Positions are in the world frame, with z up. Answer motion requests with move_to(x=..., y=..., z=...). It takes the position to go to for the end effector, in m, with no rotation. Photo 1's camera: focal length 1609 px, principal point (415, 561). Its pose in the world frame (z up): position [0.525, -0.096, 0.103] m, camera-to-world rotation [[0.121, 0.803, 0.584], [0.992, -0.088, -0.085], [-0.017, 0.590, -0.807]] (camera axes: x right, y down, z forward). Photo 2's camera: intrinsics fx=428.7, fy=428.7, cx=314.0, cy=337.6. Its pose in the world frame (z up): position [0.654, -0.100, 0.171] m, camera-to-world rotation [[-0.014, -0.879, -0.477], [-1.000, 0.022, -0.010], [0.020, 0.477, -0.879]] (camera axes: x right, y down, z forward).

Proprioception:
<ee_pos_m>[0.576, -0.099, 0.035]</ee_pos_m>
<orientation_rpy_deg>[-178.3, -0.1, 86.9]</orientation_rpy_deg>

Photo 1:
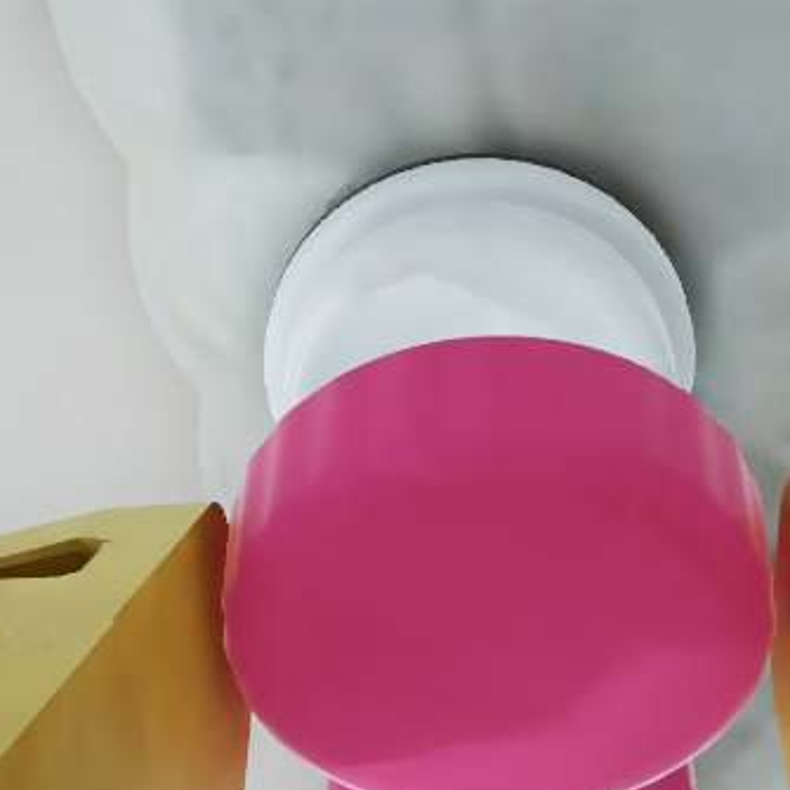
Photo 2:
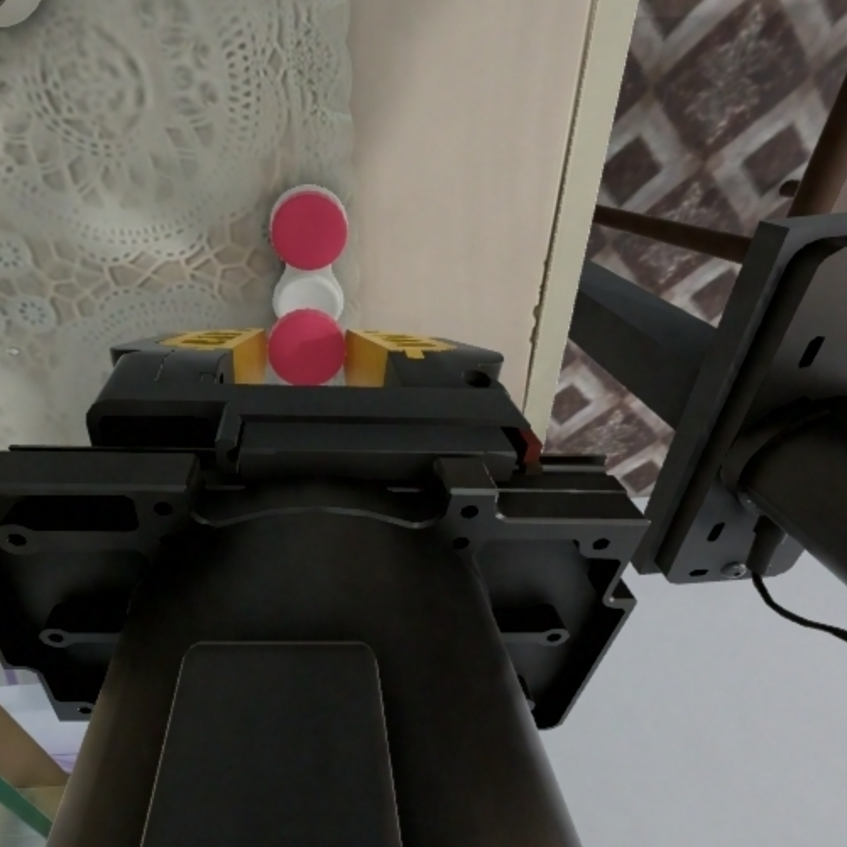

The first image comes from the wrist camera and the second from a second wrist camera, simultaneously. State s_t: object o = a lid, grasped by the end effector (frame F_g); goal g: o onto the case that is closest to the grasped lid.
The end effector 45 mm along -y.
move_to(x=0.576, y=-0.144, z=0.035)
